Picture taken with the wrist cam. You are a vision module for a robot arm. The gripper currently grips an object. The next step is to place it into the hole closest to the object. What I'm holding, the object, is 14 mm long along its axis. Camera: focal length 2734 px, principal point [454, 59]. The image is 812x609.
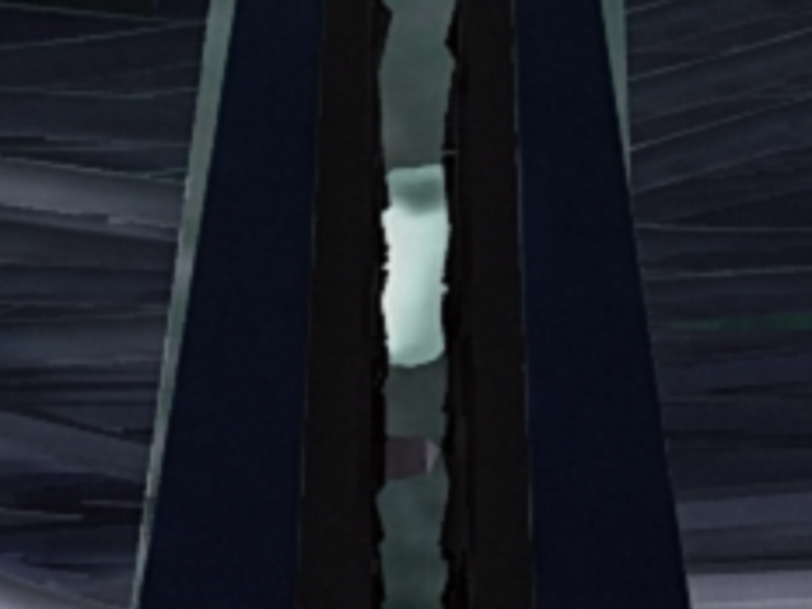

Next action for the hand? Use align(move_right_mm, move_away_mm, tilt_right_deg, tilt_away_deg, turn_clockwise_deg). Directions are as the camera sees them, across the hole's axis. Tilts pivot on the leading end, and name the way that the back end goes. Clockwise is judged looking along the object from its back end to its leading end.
align(-1.1, 0.2, -4, 0, 0)
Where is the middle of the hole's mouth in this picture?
[393, 458]
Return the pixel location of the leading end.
[409, 365]
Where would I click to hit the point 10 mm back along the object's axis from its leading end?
[414, 234]
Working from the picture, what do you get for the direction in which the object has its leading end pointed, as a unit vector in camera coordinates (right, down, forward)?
[-0.04, 0.73, 0.68]
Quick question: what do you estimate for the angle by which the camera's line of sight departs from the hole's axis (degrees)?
39 degrees
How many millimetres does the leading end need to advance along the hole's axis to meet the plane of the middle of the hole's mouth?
8 mm
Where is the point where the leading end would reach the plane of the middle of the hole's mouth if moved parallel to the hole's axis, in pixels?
[414, 460]
